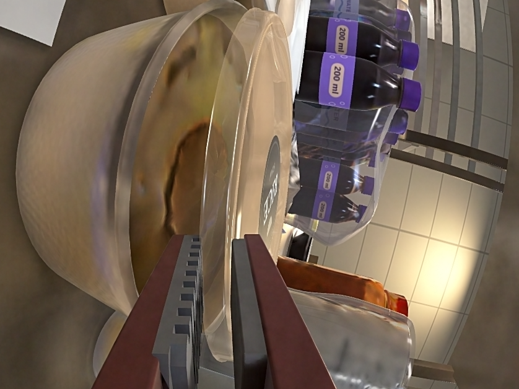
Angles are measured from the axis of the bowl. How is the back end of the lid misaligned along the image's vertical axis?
Tilted up
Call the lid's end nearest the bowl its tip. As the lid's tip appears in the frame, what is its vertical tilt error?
Tip tilted down
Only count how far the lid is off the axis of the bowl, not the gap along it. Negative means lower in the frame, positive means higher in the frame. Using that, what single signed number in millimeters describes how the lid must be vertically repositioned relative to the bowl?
+1.6 mm
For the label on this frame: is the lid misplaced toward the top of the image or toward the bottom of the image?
Bottom
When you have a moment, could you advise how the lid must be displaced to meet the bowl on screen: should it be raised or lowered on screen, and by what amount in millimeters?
Raised, 1.6 mm
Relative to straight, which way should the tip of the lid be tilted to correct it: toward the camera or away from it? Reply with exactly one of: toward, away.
away
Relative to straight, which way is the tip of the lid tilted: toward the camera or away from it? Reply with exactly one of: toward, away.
toward
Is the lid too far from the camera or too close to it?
Too far from the camera, by 8.5 mm.
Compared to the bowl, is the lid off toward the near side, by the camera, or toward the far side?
Toward the far side, 8.5 mm.
